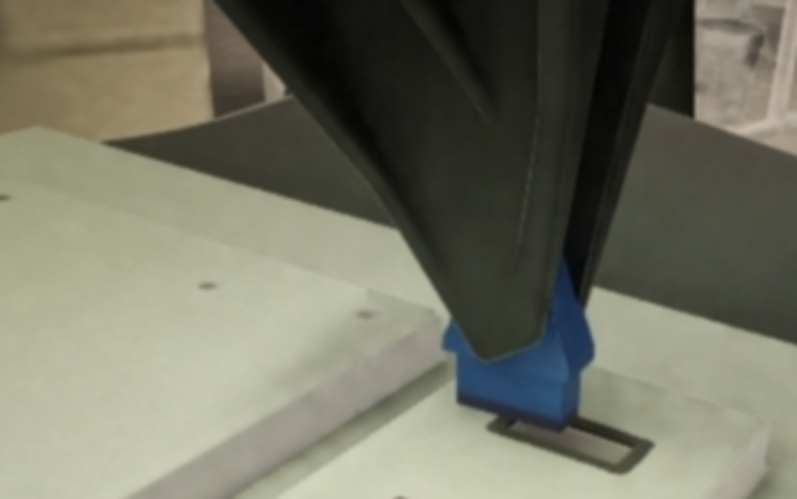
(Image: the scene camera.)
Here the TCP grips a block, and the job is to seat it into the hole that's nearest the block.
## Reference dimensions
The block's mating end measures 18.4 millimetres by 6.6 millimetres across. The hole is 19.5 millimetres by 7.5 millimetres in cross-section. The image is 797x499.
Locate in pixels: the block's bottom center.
x=517, y=409

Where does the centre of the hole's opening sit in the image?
x=570, y=435

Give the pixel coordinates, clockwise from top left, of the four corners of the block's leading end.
x=455, y=403, x=476, y=387, x=578, y=416, x=560, y=433

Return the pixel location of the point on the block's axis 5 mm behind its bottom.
x=518, y=381

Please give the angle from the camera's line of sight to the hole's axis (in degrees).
61 degrees

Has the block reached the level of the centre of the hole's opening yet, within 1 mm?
yes

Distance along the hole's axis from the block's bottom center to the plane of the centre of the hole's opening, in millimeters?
0.8 mm

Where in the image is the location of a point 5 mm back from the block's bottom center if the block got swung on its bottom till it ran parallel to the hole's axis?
x=518, y=381

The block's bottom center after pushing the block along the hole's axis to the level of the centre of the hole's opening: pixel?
x=516, y=414

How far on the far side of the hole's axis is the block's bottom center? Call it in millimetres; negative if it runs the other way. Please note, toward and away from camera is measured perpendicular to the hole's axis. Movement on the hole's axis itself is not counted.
5.5

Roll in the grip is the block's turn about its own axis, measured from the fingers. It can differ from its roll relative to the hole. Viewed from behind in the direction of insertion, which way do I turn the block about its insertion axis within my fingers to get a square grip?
Clockwise

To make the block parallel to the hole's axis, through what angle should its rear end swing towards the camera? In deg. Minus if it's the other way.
0

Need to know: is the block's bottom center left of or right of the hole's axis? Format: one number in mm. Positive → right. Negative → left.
-8.7

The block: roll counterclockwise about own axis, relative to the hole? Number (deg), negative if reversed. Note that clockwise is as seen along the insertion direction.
3

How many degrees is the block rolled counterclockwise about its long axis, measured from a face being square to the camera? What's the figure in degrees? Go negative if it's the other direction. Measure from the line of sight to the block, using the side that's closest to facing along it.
-27
